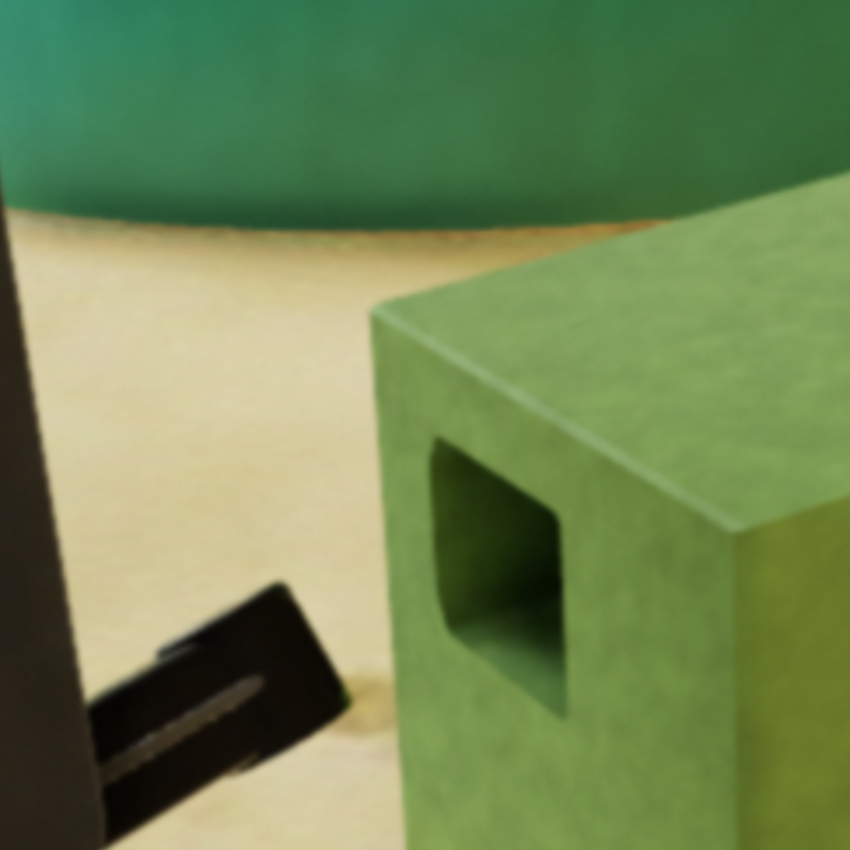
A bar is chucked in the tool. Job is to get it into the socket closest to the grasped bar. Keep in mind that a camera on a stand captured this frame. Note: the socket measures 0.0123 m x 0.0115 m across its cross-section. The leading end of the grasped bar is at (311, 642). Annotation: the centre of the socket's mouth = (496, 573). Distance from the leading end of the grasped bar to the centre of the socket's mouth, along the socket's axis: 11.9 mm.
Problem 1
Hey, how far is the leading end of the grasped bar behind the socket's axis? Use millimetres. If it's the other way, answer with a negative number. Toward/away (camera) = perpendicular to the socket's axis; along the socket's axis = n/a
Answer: -3

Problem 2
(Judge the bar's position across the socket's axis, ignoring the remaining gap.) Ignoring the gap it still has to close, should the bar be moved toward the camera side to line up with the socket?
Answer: No

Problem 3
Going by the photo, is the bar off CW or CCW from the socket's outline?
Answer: It's off 33° CCW.

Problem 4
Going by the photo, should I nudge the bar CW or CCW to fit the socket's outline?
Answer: Nudge it 33° CW.

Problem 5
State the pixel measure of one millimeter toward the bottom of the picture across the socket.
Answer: 20.1

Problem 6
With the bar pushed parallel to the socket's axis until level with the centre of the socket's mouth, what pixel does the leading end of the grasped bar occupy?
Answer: (525, 571)

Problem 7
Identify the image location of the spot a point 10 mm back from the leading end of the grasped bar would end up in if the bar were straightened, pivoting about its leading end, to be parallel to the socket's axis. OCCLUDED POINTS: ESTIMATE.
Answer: (120, 705)

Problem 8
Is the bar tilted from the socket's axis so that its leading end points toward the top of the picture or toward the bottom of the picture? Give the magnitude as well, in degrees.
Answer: 12° up
